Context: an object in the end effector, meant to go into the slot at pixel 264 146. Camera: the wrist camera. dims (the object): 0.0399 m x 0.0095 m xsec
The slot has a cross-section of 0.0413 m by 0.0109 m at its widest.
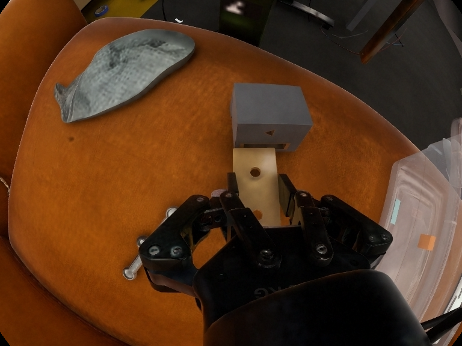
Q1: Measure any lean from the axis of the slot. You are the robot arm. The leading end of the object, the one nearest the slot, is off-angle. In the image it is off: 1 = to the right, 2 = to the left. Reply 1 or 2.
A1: 1

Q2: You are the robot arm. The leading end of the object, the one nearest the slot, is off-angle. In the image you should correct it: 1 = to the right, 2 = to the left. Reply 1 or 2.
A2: 2

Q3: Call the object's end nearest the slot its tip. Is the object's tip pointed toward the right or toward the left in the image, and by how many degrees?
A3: Toward the right, 3°

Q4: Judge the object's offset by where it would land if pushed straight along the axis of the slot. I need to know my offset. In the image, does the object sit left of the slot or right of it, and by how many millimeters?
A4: Left of it, 11.0 mm

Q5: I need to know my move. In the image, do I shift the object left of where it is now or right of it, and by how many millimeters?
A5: Right of it, 11.0 mm

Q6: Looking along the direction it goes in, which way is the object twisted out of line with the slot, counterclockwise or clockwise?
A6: It's twisted 5° counterclockwise out of line.

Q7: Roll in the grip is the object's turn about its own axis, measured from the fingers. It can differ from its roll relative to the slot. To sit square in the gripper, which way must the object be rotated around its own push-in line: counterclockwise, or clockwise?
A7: It must be rotated clockwise, by 6 degrees.
